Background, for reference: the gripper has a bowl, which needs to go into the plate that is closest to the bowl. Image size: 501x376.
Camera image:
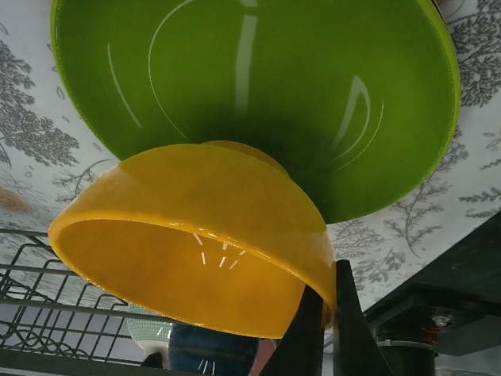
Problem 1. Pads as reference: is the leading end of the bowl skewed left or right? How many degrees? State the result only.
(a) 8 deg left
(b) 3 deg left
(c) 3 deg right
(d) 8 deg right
d

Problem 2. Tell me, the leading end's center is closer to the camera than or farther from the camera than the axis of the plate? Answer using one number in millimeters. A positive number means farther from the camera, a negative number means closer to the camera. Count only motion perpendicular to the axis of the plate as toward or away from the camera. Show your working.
Leading end at [240, 179], plate at [257, 130]
Gap along the axis ≈ 2.2 mm
Pushed straight in, it lands at [241, 175]
Its miss has a component of 47.3 px farther from the camera
Scale that way ≈ 1.41 px/mm
Offset = 47.3 / 1.41 = 33.5 mm
So: 33.5
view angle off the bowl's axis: 55 deg
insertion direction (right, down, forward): [0.11, -0.87, 0.49]
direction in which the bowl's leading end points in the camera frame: [0.19, -0.84, 0.51]
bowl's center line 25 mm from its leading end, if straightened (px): [229, 223]
